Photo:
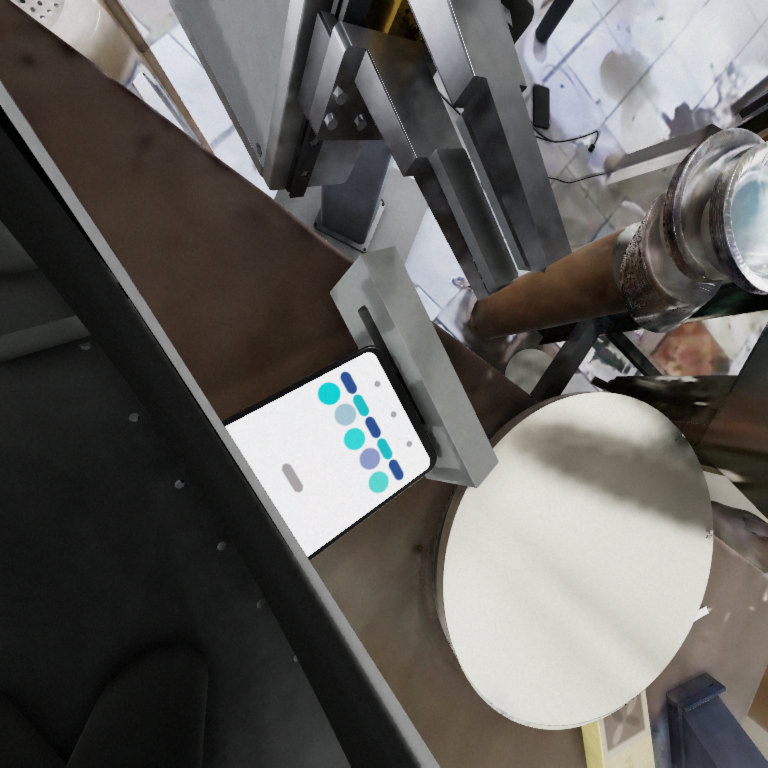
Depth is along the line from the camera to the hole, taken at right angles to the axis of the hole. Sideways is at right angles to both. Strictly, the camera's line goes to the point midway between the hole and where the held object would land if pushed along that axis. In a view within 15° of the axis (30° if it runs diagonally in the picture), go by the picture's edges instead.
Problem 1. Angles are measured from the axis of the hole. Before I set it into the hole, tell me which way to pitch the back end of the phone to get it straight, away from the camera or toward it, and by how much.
Toward the camera by 15°
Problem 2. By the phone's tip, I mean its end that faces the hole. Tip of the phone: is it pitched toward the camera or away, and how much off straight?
Toward, 15°
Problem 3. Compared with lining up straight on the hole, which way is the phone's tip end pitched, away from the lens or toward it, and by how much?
Toward the lens, 15°
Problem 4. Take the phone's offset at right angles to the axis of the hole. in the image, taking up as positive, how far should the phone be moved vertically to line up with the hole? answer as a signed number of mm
+20.2 mm
